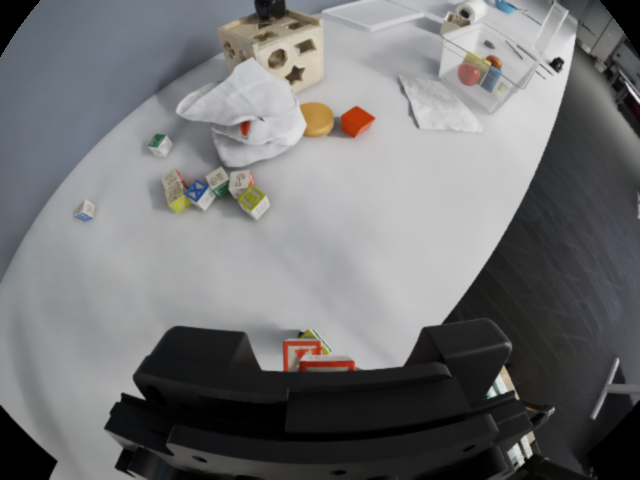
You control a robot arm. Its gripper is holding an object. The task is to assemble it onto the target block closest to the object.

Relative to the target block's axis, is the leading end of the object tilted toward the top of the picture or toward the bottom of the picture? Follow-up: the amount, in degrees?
Hard to tell from this view: somewhere between 24° up and 14° down. A closer look or another angle would help.
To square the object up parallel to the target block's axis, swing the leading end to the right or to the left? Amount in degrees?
Unclear from this view: probably between 18° left and 20° right. I'd look again from closer, or from another side.
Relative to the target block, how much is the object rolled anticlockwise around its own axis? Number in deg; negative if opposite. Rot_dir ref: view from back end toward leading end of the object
-1
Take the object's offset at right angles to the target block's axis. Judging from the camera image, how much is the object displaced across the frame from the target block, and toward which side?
17.8 mm toward the right
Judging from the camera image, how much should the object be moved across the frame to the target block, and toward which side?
17.8 mm toward the left
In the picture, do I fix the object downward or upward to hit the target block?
Fix it upward in the picture.
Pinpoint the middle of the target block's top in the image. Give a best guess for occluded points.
[302, 359]
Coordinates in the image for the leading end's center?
[325, 376]
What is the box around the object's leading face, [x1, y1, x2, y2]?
[302, 354, 349, 397]
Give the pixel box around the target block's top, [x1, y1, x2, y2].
[282, 340, 322, 378]
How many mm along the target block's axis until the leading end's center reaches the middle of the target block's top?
Can't tell exactly from nearly end-on: roughly 18 to 40 mm. A look from the side would settle it.
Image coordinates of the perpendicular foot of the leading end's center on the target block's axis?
[298, 367]
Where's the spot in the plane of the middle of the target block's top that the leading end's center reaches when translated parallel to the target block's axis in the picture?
[325, 367]
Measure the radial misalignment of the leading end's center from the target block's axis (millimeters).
18.9
